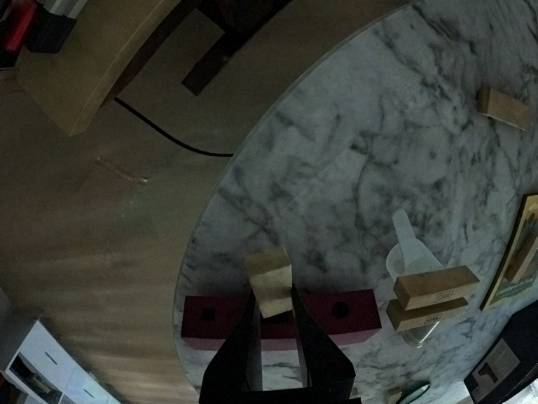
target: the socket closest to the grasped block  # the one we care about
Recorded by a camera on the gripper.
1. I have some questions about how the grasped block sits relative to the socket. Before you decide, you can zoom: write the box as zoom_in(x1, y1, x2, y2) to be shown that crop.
zoom_in(220, 220, 340, 340)
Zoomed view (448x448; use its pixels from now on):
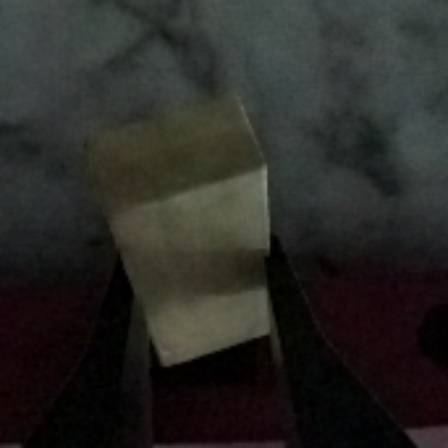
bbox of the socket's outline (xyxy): [146, 316, 268, 386]
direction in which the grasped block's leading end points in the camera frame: [0.09, 0.67, 0.73]
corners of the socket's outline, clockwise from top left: x=146, y=320, x=263, y=316, x=268, y=382, x=147, y=386
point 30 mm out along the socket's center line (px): x=210, y=302
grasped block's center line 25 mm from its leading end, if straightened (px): x=211, y=276

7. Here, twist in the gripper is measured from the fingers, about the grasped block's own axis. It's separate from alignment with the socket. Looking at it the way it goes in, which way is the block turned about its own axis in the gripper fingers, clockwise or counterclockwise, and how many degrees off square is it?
13.9° counterclockwise

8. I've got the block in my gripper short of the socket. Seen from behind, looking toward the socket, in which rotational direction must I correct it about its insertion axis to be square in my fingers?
Clockwise
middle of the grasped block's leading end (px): x=208, y=322

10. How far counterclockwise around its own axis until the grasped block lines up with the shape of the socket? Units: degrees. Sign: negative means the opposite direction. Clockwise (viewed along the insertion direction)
-15.1
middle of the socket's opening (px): x=206, y=351
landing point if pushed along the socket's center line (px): x=206, y=344
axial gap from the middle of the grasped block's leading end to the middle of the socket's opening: 14 mm

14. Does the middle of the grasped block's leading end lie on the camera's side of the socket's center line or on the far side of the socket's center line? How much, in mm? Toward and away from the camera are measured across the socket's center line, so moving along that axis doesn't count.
2 mm to the far side

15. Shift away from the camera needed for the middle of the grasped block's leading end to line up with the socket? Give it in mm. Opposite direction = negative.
-2

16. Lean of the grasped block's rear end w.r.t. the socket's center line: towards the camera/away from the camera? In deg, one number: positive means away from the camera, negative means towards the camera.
-1.8

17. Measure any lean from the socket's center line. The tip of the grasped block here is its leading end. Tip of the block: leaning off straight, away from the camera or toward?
Away

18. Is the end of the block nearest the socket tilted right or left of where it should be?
right

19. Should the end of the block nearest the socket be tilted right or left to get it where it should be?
left
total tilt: 5.7°
